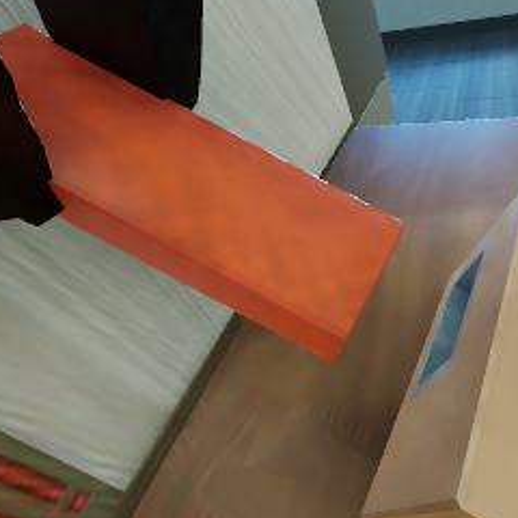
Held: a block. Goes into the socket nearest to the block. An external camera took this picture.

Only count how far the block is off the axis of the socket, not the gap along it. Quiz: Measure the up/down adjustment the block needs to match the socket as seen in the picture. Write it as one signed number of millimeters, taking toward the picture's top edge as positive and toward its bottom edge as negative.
+4 mm
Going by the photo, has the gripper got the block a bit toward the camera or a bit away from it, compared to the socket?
A bit toward the camera, 7 mm.
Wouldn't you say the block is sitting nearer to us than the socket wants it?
Yes
